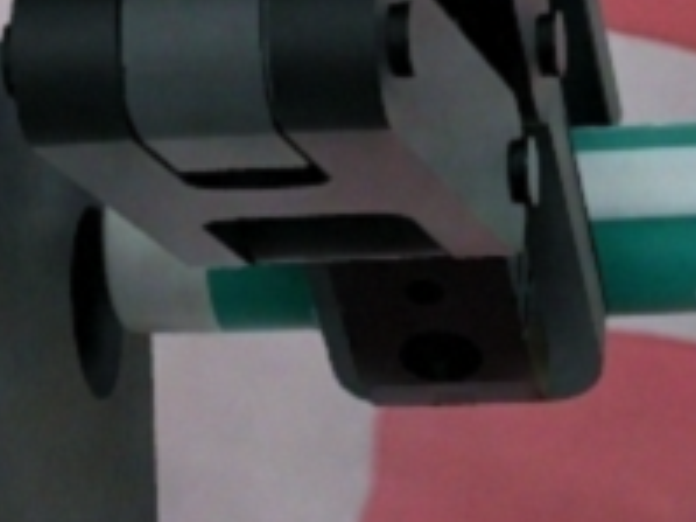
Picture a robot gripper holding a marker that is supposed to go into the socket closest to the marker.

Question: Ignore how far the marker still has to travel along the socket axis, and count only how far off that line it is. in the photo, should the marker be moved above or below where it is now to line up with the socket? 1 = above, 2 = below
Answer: 2
